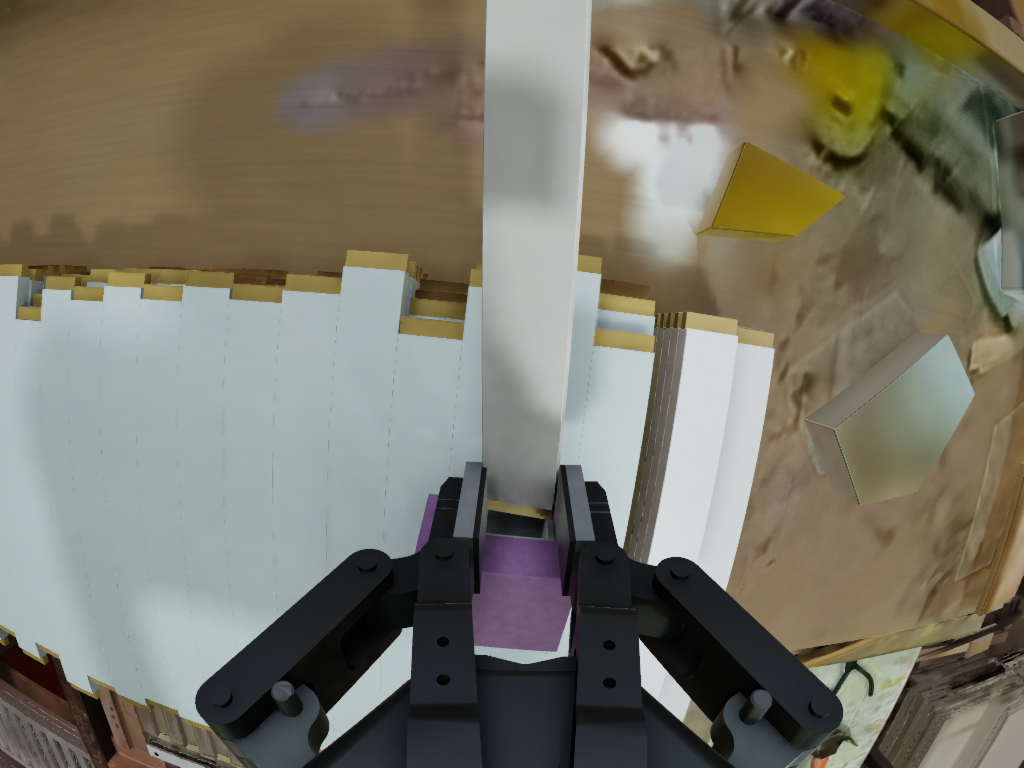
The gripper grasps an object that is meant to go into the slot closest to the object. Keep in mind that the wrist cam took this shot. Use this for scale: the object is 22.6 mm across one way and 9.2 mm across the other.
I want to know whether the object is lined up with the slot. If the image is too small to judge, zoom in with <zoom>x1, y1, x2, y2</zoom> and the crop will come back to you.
<zoom>370, 320, 670, 620</zoom>
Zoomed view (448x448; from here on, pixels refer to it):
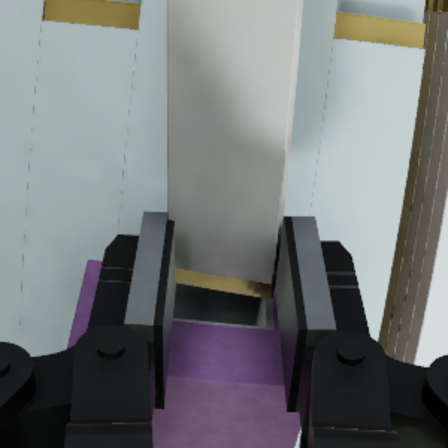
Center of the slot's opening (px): [207, 302]
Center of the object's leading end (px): [223, 284]
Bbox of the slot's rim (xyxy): [147, 277, 266, 326]
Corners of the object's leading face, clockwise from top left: [176, 268], [275, 285], [271, 300], [170, 282]
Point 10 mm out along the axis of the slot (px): [213, 268]

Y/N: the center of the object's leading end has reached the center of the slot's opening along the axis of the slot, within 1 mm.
No
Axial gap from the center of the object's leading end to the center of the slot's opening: 6 mm
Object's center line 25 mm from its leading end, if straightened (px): [238, 191]
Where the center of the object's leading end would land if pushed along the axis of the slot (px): [219, 304]
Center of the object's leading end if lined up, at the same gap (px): [210, 282]

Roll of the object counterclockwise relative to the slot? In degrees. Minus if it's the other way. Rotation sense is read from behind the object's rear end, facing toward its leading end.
-11

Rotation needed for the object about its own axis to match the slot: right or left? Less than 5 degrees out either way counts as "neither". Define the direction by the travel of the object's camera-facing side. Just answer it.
Right

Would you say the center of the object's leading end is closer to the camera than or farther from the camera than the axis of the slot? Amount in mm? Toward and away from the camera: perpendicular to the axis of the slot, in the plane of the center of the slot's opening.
0 mm

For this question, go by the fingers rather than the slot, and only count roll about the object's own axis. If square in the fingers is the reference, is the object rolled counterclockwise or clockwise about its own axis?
Clockwise

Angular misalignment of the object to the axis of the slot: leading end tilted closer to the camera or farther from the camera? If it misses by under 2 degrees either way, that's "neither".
Farther

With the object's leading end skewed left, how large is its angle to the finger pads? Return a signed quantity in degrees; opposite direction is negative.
0

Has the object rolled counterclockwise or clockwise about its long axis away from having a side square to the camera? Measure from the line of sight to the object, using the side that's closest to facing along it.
Clockwise
